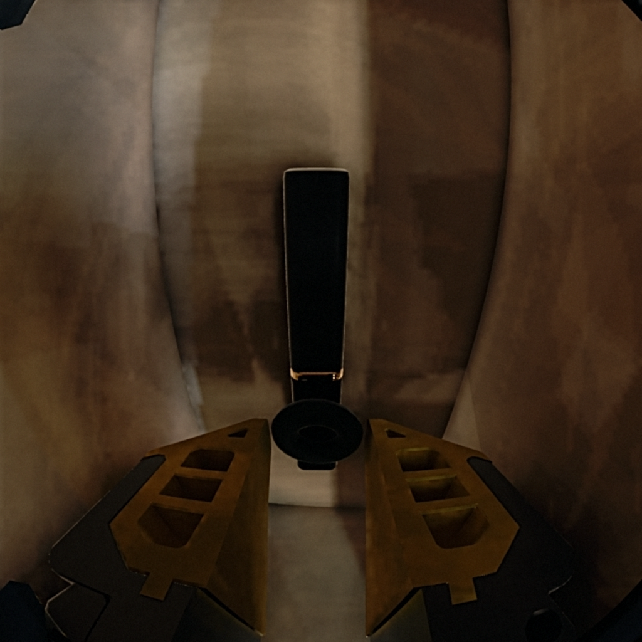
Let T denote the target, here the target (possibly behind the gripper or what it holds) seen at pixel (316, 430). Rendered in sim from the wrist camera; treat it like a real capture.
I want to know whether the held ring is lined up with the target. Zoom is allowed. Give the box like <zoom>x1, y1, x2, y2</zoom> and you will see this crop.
<zoom>180, 300, 450, 570</zoom>
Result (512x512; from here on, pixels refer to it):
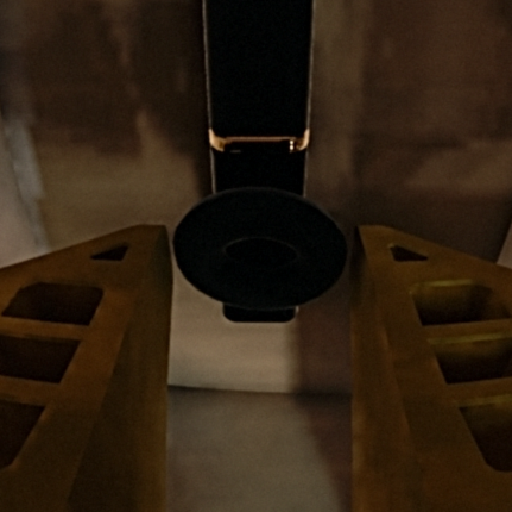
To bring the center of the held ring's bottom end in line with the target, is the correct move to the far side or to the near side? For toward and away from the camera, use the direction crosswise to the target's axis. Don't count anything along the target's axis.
far side
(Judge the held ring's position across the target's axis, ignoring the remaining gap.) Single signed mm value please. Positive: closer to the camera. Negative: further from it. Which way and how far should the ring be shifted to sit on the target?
-6.9
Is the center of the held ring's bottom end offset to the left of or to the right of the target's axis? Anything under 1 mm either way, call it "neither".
neither
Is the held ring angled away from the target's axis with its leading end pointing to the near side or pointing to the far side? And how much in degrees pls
near side, 5°
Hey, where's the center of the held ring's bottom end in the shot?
x=261, y=237
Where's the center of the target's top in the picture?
x=258, y=247
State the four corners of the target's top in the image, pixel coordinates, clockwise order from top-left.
x=212, y=139, x=305, y=140, x=294, y=325, x=224, y=324
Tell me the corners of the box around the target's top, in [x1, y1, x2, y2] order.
[212, 139, 305, 325]
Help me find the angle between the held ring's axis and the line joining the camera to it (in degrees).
52°
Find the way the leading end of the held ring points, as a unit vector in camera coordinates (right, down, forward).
[0.01, -0.55, 0.84]
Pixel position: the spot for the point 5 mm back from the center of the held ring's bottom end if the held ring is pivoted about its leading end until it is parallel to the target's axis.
x=260, y=261
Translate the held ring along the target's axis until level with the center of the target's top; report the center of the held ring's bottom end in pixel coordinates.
x=261, y=218
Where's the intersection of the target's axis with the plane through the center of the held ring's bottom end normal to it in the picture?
x=258, y=266
